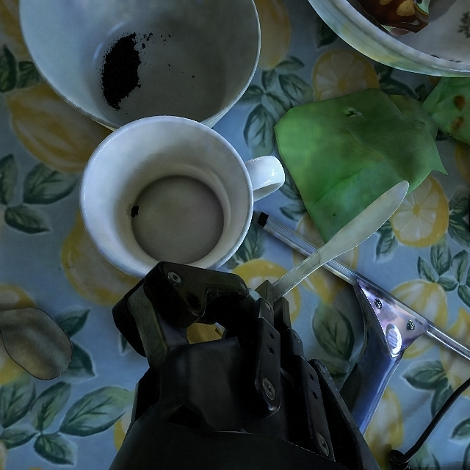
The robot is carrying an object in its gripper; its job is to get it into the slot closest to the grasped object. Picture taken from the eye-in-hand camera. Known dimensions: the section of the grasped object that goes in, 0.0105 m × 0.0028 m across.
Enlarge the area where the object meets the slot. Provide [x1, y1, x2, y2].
[160, 280, 260, 380]
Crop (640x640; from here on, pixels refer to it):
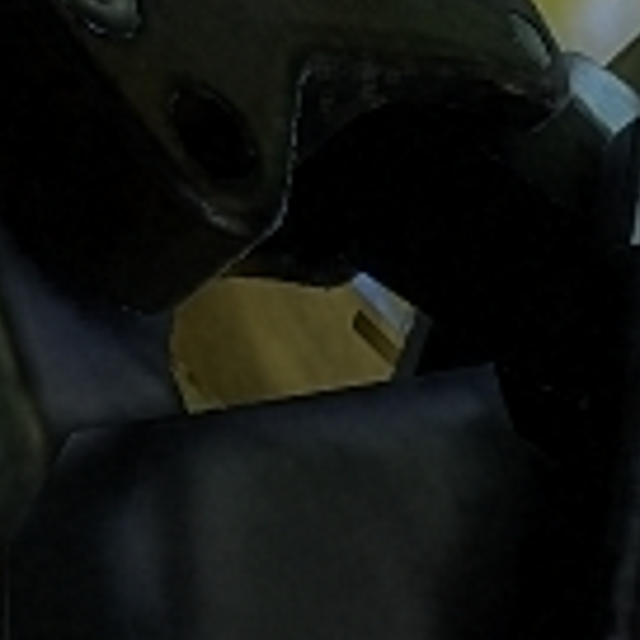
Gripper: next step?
Turn the object 25° anticlockwise, as seen from its back end. Move the object 1.8 mm nearer to the camera. Then push it straight in.
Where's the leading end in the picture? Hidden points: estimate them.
(408, 335)
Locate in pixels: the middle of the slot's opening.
(388, 352)
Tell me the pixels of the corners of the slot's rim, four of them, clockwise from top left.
(358, 307), (425, 376), (420, 397), (351, 326)
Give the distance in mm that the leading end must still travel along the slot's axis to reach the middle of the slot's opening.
2.2 mm
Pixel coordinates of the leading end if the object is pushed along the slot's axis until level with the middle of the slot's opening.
(394, 345)
